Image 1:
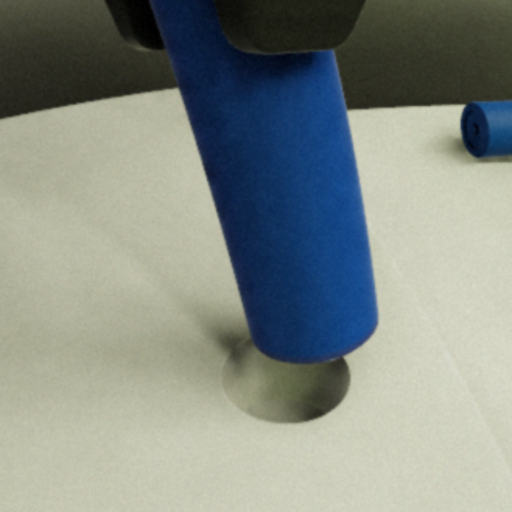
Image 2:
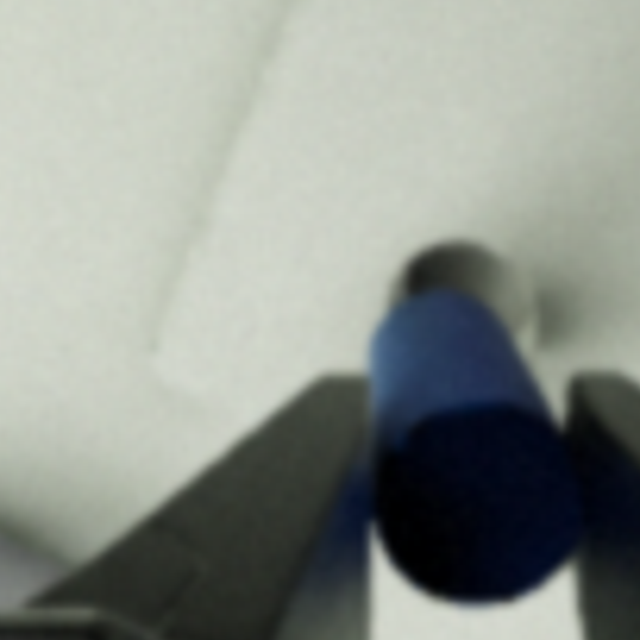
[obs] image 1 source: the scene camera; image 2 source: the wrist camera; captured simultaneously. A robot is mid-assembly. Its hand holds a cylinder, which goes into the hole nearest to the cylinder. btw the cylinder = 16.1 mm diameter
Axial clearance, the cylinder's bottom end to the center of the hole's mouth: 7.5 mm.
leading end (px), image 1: (314, 325)
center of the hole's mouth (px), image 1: (285, 373)
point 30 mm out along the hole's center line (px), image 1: (284, 159)
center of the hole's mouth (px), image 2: (461, 314)
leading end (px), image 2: (440, 362)
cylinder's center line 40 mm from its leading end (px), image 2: (471, 472)
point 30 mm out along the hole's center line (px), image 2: (427, 404)
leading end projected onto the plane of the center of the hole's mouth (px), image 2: (448, 342)
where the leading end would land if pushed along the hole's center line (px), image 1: (312, 369)

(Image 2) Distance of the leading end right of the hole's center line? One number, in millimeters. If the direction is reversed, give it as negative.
-0.2

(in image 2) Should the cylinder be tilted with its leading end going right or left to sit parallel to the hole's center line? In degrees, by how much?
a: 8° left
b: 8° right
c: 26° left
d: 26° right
b

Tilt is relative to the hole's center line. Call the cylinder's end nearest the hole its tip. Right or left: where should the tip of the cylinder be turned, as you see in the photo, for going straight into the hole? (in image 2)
right

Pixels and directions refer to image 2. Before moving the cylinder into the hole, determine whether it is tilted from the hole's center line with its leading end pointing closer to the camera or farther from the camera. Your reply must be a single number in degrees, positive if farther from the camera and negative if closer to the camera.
9

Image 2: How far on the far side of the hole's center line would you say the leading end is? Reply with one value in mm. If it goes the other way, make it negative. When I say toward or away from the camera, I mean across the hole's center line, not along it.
3.6

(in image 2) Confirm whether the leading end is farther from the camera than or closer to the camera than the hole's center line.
farther
